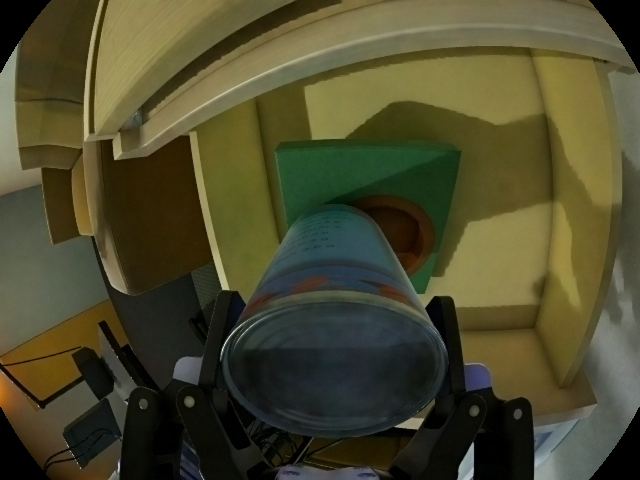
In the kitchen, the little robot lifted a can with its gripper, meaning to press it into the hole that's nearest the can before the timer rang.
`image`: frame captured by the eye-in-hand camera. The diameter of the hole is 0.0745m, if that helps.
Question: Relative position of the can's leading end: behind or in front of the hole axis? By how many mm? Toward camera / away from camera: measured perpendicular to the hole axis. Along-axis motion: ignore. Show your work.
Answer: Leading end at [335, 254], hole at [378, 247]
Gap along the axis ≈ 15.4 mm
Pushed straight in, it lands at [335, 241]
Its miss has a component of 10.7 px toward the viewer
Scale that way ≈ 1.02 px/mm
Offset = 10.7 / 1.02 = 10.5 mm
Answer: In front, 10.5 mm
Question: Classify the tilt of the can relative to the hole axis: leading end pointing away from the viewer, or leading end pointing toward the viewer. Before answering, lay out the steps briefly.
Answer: If it were straight, the can would be seen about 41° from end-on
It's seen about 23° from end-on
Its back end leans 41 - 23 = 18° toward the viewer, so its leading end points away from the viewer
Answer: Away
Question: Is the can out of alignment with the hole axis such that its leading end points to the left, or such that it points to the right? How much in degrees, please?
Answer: Left, 3°
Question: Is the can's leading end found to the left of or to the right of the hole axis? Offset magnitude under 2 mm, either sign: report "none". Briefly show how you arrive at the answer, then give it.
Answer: Leading end at [335, 254], hole at [378, 247]
Gap along the axis ≈ 15.4 mm
Pushed straight in, it lands at [335, 241]
Its miss has a component of 42.1 px to the left
Scale that way ≈ 1.31 px/mm
Offset = 42.1 / 1.31 = 32.1 mm
Answer: Left
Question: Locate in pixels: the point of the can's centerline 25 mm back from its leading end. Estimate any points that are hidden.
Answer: [335, 270]
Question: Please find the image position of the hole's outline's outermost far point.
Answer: [378, 280]
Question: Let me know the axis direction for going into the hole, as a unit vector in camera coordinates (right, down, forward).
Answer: [0.05, -0.61, 0.79]
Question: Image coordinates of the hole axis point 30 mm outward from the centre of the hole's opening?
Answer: [383, 275]
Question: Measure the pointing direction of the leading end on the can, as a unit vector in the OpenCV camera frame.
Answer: [0.06, -0.33, 0.94]
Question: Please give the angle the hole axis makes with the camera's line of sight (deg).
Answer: 41°
